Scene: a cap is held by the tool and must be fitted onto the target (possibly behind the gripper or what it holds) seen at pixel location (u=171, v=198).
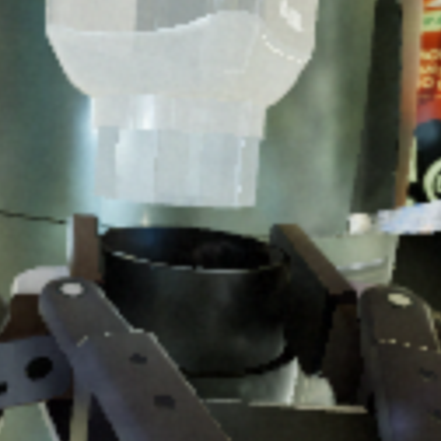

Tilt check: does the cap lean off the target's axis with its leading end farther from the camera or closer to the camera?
closer
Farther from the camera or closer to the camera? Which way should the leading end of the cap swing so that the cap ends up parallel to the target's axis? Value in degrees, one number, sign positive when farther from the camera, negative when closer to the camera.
5
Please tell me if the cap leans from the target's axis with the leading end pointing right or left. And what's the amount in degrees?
0°
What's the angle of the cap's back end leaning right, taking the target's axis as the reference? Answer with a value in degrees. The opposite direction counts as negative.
0
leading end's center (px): [190, 243]
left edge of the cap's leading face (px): [95, 236]
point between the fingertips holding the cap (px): [181, 248]
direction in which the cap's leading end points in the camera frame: [0.04, -0.99, -0.15]
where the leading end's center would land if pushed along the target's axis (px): [193, 202]
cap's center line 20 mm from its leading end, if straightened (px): [184, 324]
